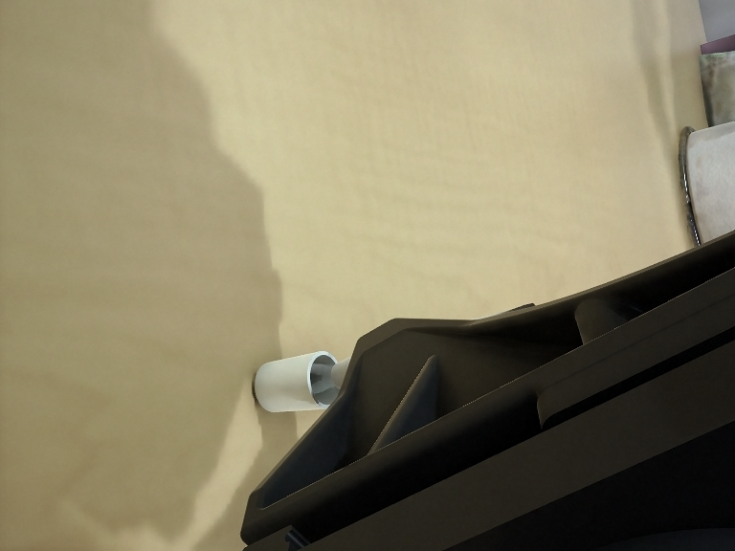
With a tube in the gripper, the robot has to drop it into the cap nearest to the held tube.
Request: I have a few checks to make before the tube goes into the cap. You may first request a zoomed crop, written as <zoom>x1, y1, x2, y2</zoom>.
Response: <zoom>270, 320, 370, 420</zoom>
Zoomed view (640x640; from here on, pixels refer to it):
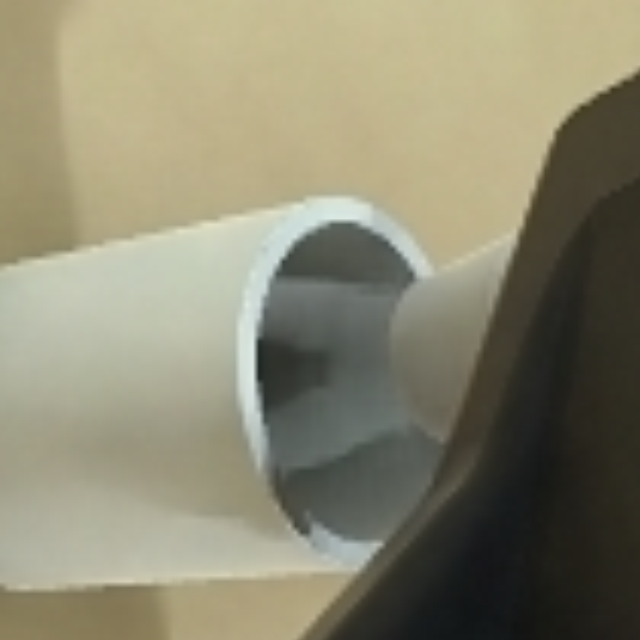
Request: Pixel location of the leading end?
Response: (436, 360)
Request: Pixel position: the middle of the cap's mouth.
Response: (355, 381)
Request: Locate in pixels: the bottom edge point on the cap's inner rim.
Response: (374, 541)
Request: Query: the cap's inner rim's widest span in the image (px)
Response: 320 px
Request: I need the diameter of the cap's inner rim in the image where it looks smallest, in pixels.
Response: 188 px
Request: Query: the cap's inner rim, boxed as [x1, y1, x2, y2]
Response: [257, 223, 449, 541]
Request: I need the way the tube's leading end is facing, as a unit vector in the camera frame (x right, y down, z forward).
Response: [-0.76, 0.21, 0.61]
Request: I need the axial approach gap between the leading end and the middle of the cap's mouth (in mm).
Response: 3 mm
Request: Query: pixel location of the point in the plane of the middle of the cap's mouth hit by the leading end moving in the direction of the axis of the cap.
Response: (376, 368)
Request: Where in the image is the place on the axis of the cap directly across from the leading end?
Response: (415, 373)
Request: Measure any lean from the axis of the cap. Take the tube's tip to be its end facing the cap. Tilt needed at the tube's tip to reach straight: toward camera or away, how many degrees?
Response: Toward, 6°
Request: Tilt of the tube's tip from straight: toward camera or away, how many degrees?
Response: Away, 6°
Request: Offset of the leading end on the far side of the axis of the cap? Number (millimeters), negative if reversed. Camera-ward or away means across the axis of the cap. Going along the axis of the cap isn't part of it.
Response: 2
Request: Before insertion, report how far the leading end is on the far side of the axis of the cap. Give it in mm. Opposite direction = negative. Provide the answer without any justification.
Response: 2
